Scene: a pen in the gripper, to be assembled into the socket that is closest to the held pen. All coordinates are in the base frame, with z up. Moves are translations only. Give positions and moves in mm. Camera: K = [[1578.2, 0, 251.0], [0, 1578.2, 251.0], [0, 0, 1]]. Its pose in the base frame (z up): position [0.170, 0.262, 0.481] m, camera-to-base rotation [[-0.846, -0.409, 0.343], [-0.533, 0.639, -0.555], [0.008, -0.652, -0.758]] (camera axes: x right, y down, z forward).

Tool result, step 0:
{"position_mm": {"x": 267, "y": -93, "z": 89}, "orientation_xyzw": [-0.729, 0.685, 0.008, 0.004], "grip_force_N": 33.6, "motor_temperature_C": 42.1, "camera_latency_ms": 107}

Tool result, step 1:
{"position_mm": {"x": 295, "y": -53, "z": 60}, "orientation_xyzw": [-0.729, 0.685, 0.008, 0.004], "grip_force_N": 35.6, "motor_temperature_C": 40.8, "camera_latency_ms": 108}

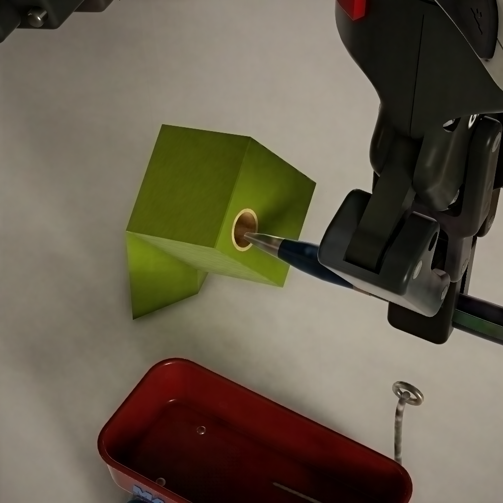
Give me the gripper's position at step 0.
{"x": 267, "y": -93, "z": 89}
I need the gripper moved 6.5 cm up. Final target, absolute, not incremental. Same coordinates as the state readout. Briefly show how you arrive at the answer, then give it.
Now at {"x": 295, "y": -53, "z": 60}
Move by {"x": 0, "y": 0, "z": 65}
x: 295 + 0 = 295
y: -53 + 0 = -53
z: 60 + 65 = 125
Answer: {"x": 295, "y": -53, "z": 125}
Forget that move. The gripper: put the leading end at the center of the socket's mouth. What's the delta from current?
{"x": 2, "y": -3, "z": 0}
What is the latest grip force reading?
35.6 N
